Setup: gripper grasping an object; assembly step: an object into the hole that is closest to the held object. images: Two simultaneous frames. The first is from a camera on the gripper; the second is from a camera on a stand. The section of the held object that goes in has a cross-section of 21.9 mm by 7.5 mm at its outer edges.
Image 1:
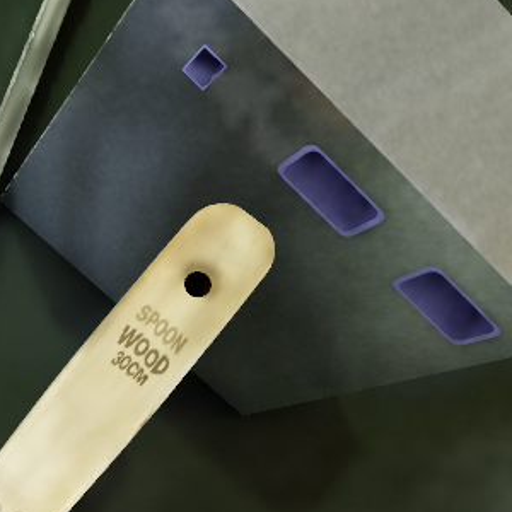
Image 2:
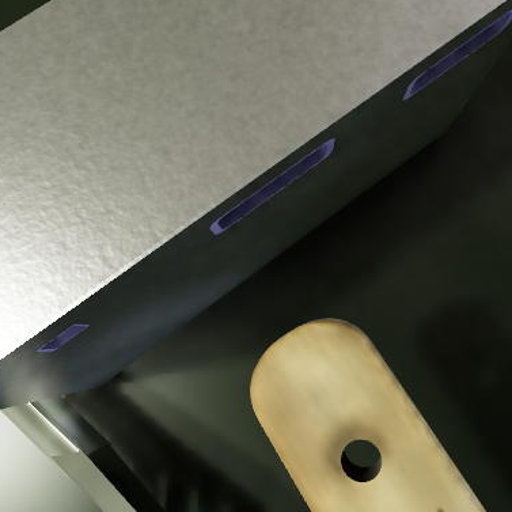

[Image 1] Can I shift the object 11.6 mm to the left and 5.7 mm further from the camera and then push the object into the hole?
No. That move goes the wrong way. Tilt the object's back end 3 degrees to the right, pivoting on its leading end. Roll it 10 degrees clockwise, as seen from its back end. Shift the object 11.6 mm to the right and 5.7 mm further from the camera. Then push it straight in.
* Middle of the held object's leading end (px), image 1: [244, 224]
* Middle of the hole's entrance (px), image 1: [329, 192]
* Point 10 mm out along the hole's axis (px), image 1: [306, 224]
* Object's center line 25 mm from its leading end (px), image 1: [179, 304]
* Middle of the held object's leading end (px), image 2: [286, 333]
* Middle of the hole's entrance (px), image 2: [274, 187]
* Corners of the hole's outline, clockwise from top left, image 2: [216, 221], [328, 141], [325, 156], [222, 230]
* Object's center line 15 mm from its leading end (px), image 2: [338, 415]
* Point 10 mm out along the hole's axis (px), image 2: [308, 232]
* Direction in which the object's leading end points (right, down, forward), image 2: [-0.55, -0.81, 0.19]
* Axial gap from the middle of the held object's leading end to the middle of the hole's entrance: 21.3 mm
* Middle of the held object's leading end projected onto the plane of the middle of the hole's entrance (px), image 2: [212, 230]
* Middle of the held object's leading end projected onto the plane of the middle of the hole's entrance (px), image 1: [294, 154]
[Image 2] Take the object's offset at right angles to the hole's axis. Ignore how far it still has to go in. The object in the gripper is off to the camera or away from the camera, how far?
To the camera, 1.2 mm.
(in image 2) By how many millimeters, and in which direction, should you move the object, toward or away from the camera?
1.2 mm away from the camera
